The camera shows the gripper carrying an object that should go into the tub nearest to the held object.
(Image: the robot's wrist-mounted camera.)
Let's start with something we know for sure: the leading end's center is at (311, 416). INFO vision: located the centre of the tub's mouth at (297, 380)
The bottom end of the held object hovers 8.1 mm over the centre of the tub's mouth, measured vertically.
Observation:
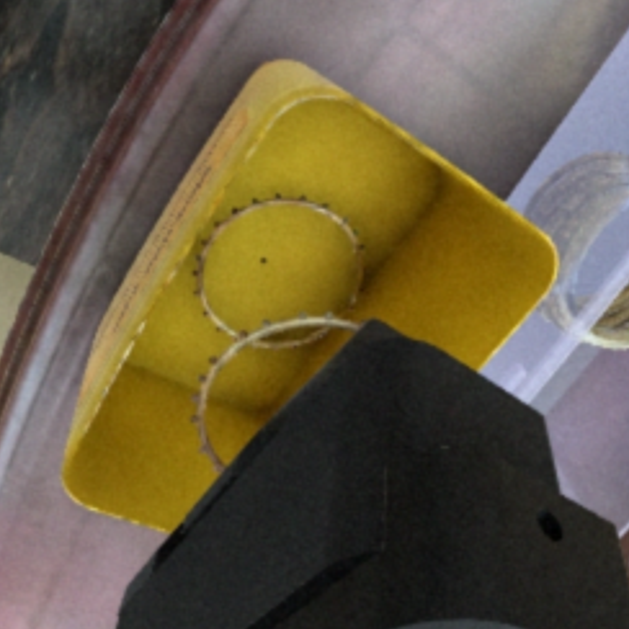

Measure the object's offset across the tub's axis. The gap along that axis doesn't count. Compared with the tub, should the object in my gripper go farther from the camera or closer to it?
It should go closer to the camera.
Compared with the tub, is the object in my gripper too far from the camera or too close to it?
It's too far from the camera.
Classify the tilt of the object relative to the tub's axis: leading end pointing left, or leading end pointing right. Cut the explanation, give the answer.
Right
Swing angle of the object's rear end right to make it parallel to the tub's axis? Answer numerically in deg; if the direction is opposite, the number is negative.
6
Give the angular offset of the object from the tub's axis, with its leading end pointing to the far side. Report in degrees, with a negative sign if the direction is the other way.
5
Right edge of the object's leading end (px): (429, 391)
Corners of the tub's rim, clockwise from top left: (307, 71), (569, 260), (296, 564), (53, 492)
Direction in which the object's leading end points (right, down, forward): [-0.14, -0.55, 0.82]
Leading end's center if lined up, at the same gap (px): (303, 401)
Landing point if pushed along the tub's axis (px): (305, 395)
